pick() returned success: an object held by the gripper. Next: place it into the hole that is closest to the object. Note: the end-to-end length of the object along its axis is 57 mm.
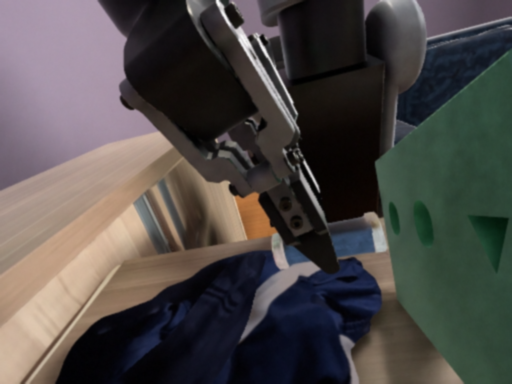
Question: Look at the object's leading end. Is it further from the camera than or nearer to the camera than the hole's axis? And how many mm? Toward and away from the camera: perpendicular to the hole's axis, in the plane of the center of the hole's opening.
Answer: Further, 1.9 mm
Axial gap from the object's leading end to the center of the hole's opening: 19.2 mm
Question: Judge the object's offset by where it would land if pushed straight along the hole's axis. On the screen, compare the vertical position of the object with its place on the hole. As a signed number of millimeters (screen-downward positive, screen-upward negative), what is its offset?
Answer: +1.6 mm
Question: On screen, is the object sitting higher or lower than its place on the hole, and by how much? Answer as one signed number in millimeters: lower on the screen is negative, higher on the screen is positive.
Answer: -1.6 mm
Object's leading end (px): (380, 230)
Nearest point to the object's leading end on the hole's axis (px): (380, 227)
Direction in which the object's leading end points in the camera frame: [0.93, -0.25, -0.29]
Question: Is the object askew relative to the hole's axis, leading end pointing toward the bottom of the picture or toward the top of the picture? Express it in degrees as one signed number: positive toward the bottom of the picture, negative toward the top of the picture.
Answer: -6
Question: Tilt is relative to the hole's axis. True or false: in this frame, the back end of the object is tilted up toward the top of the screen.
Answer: False
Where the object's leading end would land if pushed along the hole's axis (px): (422, 226)
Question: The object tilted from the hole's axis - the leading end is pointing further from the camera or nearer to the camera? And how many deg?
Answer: Nearer, 4 degrees
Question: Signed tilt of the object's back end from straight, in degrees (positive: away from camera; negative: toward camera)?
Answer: +4°
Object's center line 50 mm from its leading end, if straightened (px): (285, 239)
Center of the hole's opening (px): (422, 223)
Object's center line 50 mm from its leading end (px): (288, 248)
